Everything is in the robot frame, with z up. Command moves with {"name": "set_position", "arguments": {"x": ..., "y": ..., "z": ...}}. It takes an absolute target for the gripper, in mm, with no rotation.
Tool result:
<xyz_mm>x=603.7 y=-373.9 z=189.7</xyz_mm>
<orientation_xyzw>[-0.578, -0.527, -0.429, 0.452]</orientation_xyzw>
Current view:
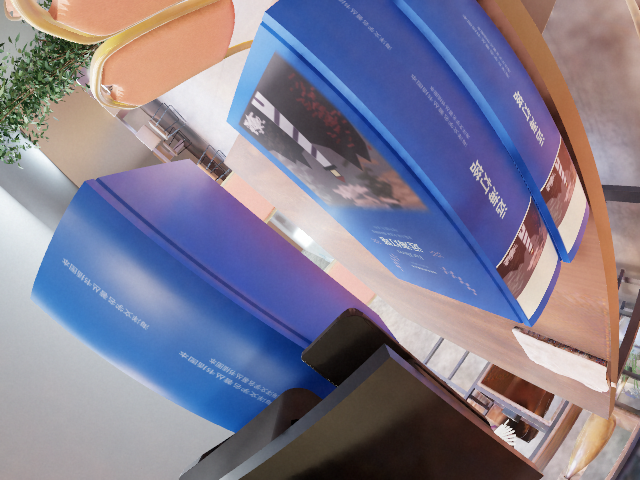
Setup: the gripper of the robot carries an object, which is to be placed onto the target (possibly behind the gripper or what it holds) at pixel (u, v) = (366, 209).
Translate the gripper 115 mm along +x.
{"name": "set_position", "arguments": {"x": 718.7, "y": -373.9, "z": 189.7}}
